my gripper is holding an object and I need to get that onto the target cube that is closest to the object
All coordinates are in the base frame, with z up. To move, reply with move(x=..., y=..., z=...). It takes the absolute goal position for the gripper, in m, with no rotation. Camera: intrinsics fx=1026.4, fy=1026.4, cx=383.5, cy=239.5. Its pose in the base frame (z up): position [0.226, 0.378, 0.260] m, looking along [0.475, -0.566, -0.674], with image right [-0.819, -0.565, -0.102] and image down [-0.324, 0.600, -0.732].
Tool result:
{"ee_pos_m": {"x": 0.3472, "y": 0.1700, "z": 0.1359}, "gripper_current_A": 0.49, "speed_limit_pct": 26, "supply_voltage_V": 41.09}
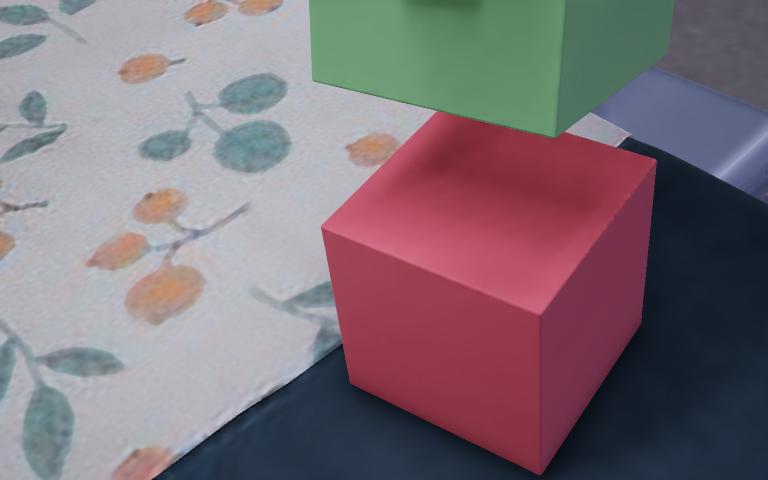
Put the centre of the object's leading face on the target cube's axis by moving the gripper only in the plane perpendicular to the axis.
move(x=0.3439, y=0.1799, z=0.1359)

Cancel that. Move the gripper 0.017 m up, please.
move(x=0.3472, y=0.1700, z=0.1529)

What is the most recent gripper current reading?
0.49 A
